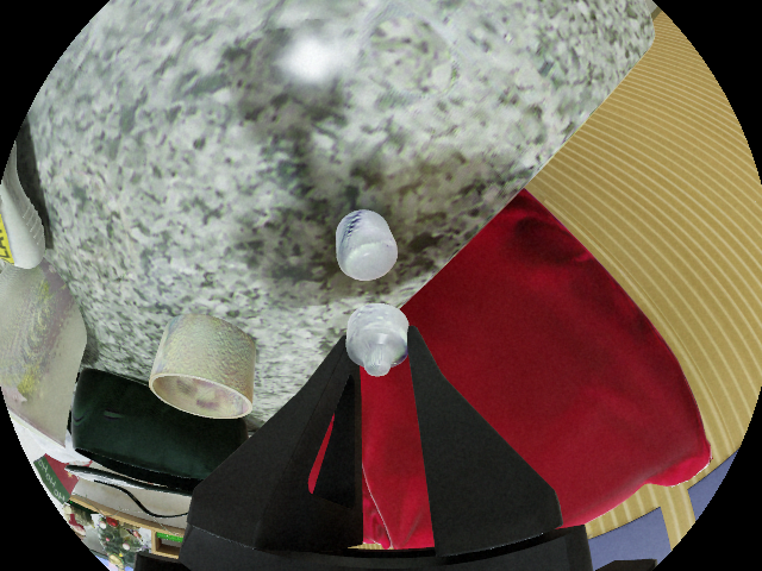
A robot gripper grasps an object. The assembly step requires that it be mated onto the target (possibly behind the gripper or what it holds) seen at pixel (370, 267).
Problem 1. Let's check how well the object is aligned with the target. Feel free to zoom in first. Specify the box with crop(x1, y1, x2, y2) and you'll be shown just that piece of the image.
crop(260, 190, 470, 400)
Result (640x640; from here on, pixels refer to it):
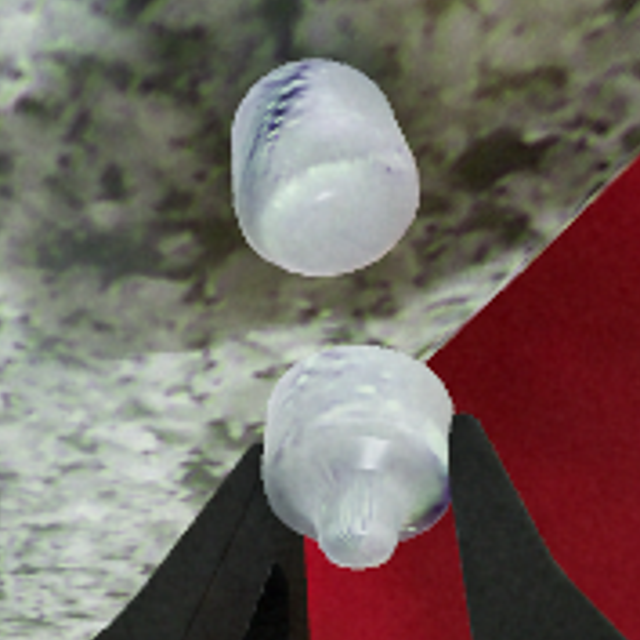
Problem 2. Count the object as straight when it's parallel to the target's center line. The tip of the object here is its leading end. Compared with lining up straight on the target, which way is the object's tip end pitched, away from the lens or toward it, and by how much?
Away from the lens, 10.3°
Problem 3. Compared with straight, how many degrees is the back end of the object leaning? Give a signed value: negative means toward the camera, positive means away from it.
-10.3°
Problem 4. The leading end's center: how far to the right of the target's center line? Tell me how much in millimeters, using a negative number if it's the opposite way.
-2
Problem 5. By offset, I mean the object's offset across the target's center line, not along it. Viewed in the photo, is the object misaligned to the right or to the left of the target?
Left
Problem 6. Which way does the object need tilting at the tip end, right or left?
Left
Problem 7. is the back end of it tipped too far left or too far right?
left
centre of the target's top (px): x=336, y=234
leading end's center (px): x=360, y=412
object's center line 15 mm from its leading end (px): x=358, y=507
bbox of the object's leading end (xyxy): [269, 340, 453, 473]
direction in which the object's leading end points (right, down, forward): [0.01, -0.59, 0.81]
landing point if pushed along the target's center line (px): x=322, y=240
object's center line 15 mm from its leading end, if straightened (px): x=384, y=517
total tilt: 14.1 degrees
